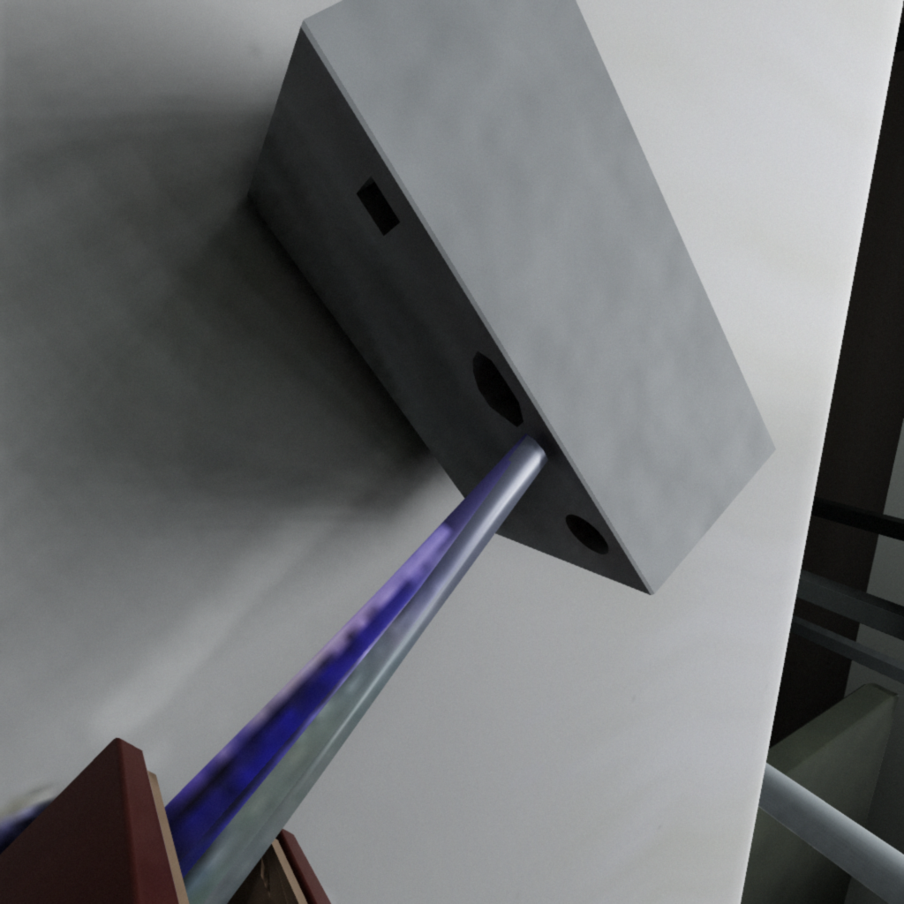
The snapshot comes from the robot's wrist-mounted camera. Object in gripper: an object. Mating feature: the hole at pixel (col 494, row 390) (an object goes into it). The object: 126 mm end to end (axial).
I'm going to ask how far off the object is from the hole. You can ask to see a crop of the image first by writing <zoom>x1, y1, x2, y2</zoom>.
<zoom>340, 240, 640, 540</zoom>
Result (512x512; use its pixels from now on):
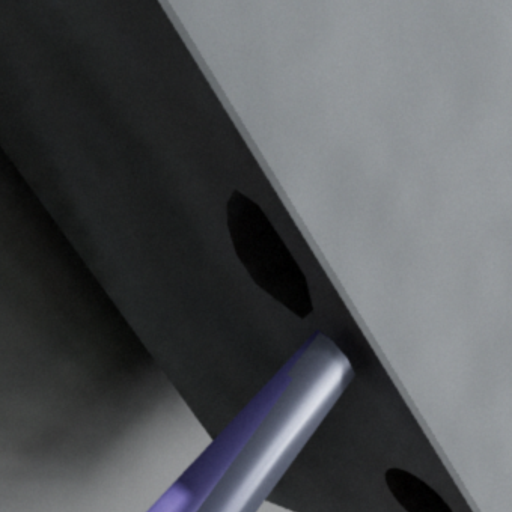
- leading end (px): [335, 354]
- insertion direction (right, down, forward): [0.71, -0.63, 0.31]
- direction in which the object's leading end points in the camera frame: [0.64, -0.70, 0.31]
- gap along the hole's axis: 1 mm
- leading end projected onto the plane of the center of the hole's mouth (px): [344, 345]
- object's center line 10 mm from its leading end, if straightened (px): [253, 432]
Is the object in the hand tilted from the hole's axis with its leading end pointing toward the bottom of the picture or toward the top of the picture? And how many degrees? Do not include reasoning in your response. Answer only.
5° up
